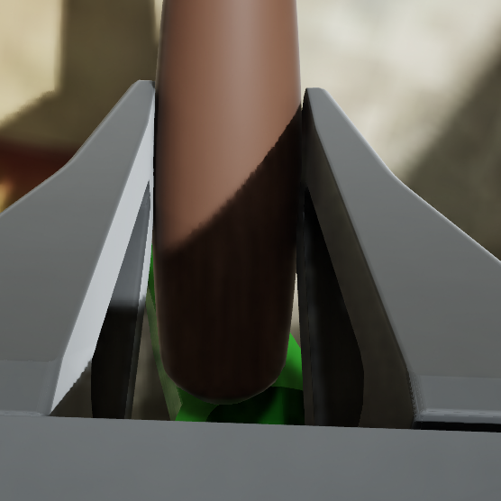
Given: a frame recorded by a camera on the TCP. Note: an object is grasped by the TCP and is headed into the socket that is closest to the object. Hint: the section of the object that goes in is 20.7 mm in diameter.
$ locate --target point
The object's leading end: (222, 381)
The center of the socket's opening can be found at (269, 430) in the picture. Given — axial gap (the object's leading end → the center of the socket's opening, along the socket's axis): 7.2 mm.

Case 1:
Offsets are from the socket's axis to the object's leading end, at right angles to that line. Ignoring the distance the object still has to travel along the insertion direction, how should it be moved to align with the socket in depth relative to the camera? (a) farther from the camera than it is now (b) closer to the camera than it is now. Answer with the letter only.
b

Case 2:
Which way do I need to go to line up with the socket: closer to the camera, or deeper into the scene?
Closer to the camera.

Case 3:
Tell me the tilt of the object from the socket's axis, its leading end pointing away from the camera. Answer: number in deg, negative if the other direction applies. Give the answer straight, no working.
-1

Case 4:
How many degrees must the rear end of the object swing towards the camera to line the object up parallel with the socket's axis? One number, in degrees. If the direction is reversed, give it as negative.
1

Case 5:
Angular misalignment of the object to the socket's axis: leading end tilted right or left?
left

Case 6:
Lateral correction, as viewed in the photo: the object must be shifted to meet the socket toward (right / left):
Right

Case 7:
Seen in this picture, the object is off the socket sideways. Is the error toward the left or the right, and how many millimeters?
Toward the left, 6.7 mm
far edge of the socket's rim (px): (264, 386)
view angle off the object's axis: 52°
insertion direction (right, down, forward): [0.08, 0.87, 0.49]
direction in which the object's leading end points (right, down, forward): [-0.02, 0.88, 0.47]
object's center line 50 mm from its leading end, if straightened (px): (191, 97)
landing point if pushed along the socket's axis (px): (226, 415)
